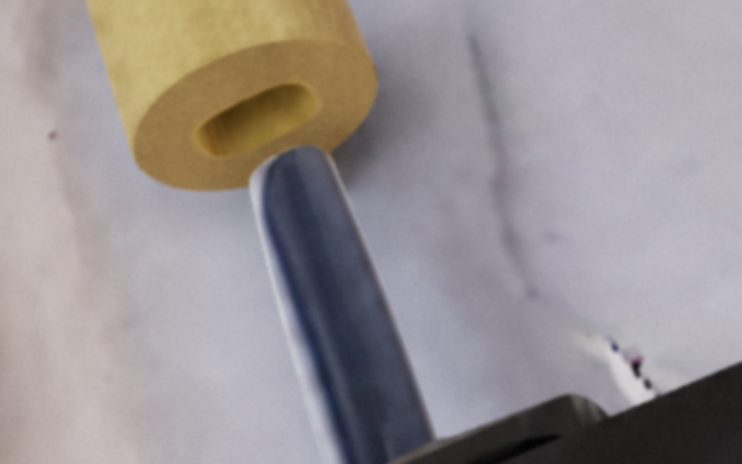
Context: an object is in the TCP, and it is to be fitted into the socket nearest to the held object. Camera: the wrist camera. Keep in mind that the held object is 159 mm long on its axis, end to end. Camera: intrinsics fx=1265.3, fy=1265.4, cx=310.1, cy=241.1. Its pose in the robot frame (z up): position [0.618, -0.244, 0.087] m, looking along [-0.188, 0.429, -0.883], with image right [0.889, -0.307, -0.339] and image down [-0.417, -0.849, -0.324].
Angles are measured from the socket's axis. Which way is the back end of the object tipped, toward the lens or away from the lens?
Toward the lens

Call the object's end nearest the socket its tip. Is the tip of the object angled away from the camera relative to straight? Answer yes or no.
yes

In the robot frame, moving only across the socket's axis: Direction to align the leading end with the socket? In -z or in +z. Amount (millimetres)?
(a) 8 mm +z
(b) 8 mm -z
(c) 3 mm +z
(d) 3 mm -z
c

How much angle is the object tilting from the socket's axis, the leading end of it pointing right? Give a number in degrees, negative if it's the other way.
1

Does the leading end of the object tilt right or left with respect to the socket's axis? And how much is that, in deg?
Right, 1 degree

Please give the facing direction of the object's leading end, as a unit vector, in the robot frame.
[-0.02, 0.98, -0.19]

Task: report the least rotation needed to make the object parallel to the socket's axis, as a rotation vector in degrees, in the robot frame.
[11, 0, -1]

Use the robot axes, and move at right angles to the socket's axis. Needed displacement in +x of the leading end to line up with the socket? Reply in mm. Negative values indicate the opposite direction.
-1

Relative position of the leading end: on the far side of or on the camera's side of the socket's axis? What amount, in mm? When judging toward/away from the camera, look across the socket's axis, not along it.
Far side, 2 mm
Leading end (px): x=286, y=159
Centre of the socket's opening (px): x=257, y=121
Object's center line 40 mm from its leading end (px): x=362, y=392
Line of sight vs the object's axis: 50 degrees

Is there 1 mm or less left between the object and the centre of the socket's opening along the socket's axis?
No
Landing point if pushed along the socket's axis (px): x=273, y=124
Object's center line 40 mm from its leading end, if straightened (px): x=378, y=412
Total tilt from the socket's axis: 11 degrees
